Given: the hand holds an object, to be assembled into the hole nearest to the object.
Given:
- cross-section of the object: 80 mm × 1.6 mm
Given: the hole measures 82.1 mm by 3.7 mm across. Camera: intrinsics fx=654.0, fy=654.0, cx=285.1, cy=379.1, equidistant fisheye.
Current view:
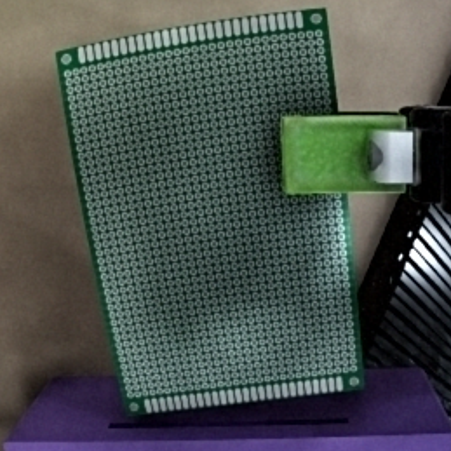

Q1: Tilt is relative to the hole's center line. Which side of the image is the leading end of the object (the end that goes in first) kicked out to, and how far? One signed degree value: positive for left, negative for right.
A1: -6°

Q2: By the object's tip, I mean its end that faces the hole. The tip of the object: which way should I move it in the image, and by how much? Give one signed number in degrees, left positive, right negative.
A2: 6°

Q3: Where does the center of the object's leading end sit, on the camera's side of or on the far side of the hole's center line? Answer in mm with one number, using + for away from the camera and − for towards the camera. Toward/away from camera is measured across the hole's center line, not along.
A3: -0.7

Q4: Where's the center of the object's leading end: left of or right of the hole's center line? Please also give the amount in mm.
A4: right, 6.1 mm

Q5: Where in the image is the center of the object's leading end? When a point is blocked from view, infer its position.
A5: (243, 402)

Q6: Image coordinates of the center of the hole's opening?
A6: (226, 423)

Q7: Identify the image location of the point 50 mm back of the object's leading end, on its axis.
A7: (220, 254)

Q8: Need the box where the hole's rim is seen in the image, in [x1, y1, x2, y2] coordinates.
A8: [107, 418, 349, 428]

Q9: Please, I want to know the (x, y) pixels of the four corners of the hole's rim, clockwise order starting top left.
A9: (109, 423), (348, 418), (349, 423), (107, 428)

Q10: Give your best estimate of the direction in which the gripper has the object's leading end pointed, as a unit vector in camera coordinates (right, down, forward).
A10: [0.12, 0.91, 0.40]

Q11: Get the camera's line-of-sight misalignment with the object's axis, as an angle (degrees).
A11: 65°

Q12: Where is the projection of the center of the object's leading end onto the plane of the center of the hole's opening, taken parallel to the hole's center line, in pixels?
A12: (245, 423)

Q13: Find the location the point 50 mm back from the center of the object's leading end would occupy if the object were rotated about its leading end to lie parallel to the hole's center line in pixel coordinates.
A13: (236, 253)

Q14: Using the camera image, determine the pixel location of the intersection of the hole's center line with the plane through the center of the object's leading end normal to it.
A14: (225, 402)

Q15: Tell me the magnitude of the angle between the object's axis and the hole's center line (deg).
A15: 6°
